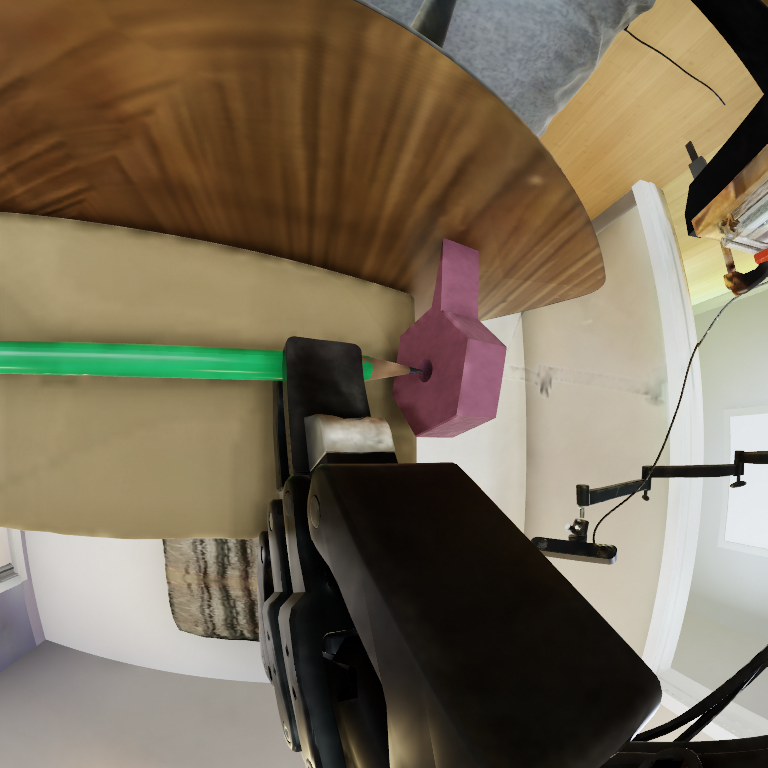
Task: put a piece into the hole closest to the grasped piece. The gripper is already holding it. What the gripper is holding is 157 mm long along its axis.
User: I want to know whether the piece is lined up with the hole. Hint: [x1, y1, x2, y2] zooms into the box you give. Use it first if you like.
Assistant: [340, 300, 450, 410]
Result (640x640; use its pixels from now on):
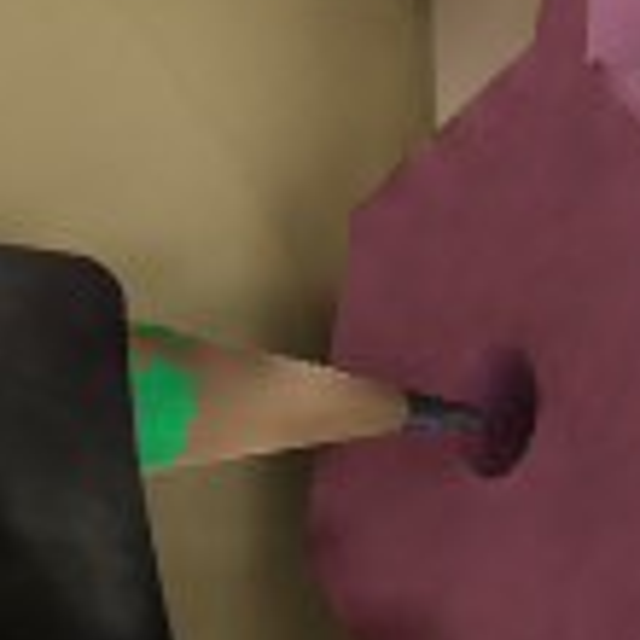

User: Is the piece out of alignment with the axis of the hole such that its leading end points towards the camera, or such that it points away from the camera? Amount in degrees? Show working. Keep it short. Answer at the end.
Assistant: If it were straight, the piece would be seen about 56° from end-on
It's seen about 54° from end-on
Its back end leans 56 - 54 = 2° towards the camera, so its leading end points away from the camera
So: away, 2°

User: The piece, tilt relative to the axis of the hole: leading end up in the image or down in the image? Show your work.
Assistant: Leading end at [479, 413]
10 mm back along its center line: [335, 406]
If it were straight, that would be at [333, 393]
The difference has a component of 11.9 px down in the image
At about 17.89 px/mm, that's 11.9 / 17.89 = 0.7 mm
Its back end leans asin(0.7 / 10) = 4° that way, so its leading end points up in the image
So: up
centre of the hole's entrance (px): [495, 410]
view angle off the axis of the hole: 55°
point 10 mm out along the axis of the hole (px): [351, 390]
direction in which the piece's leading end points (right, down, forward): [0.86, 0.02, 0.51]
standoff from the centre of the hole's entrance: 1.4 mm
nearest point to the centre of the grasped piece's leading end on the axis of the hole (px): [476, 407]
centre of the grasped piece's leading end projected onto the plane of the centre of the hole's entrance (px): [498, 415]
